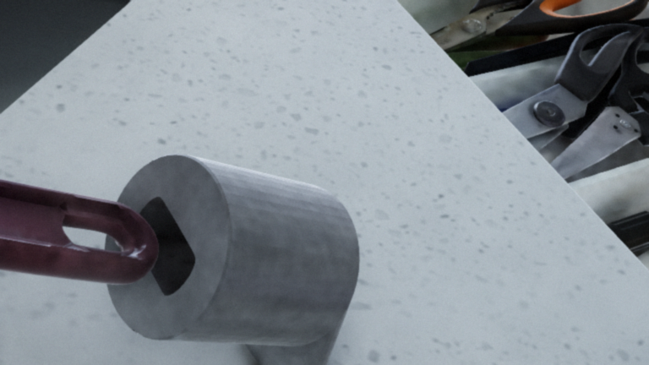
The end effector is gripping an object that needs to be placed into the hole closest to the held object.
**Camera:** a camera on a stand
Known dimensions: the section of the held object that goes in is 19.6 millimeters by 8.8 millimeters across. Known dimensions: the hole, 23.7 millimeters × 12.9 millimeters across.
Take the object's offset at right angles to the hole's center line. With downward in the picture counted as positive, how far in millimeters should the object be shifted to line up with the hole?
-1 mm
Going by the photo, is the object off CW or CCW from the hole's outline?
It's off 9.8° CW.
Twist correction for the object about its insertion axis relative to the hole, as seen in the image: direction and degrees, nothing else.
counterclockwise 9.8°
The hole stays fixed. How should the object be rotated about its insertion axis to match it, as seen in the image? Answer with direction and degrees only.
counterclockwise 9.8 degrees
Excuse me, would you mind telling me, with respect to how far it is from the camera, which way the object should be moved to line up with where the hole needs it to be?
Nearer the camera
